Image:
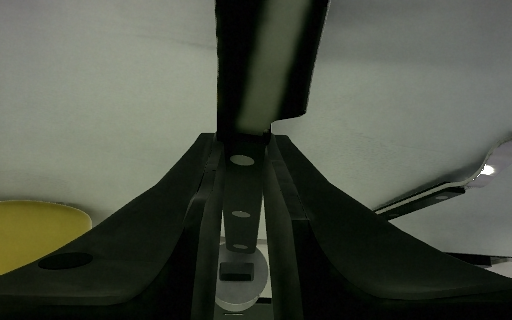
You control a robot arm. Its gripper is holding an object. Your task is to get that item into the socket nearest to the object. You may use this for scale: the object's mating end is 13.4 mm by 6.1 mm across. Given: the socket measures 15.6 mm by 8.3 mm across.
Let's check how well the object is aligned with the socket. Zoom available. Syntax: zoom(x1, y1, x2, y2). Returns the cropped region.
zoom(180, 180, 300, 300)
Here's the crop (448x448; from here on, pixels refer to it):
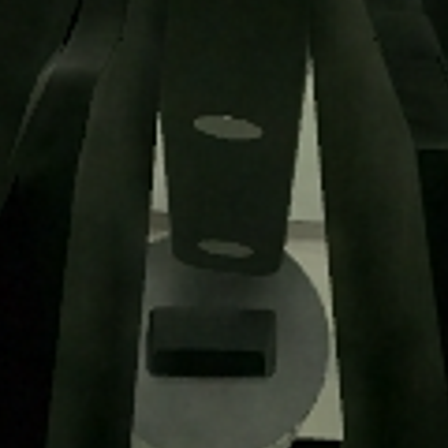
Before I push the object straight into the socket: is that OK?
No. Tilt the object's rear end 3° down in the image, pivoting on its leading end. Roll it 7° counterclockwise, as seen from its rear end. Shift the object 1.9 mm left and 10.6 mm down in the image. Then push it straight in.
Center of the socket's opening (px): (212, 342)
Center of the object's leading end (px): (228, 252)
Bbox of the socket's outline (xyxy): [145, 305, 277, 379]
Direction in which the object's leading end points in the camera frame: [-0.04, 0.40, 0.91]
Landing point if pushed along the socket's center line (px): (228, 254)
